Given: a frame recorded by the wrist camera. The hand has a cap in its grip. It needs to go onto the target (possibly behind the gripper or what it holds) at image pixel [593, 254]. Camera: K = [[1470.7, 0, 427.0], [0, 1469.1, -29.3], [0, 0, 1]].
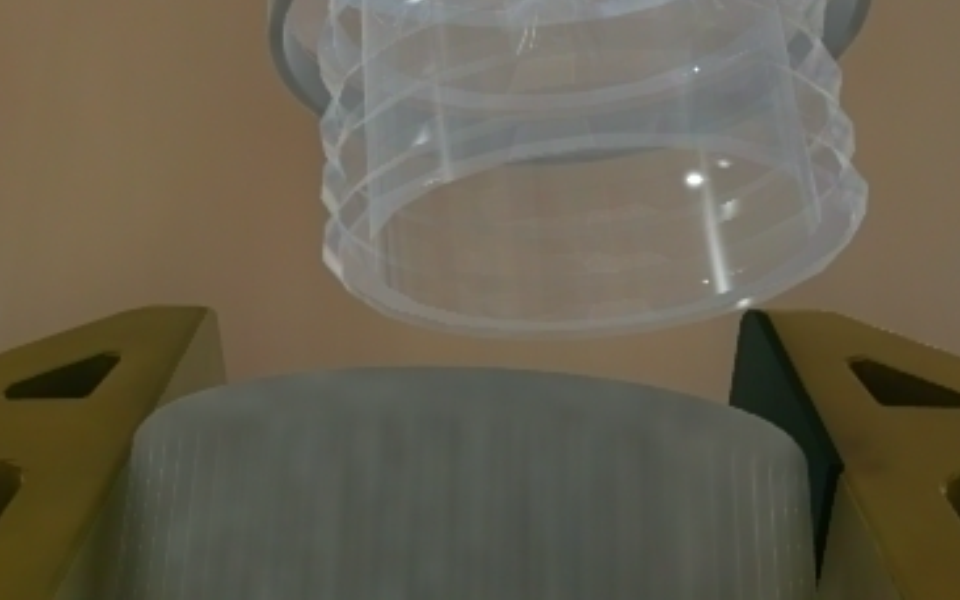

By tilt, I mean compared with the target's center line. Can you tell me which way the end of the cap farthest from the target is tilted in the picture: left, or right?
Left
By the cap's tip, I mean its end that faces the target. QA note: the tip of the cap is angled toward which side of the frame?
Right
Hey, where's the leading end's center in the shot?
(467, 462)
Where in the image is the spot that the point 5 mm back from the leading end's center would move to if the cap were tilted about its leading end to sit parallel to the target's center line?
(473, 563)
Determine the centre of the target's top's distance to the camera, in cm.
8.0 cm
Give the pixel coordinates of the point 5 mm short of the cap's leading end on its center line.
(464, 563)
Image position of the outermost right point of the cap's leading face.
(803, 469)
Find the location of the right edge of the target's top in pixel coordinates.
(868, 231)
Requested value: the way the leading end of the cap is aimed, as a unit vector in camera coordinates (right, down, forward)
[0.04, -0.85, 0.52]
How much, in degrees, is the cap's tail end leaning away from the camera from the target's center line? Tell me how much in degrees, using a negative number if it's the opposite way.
1
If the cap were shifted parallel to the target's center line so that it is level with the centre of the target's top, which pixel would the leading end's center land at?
(456, 298)
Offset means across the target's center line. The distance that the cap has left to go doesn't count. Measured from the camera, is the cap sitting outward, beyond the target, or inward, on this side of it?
Outward
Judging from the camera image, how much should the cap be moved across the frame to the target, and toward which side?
8 mm toward the right
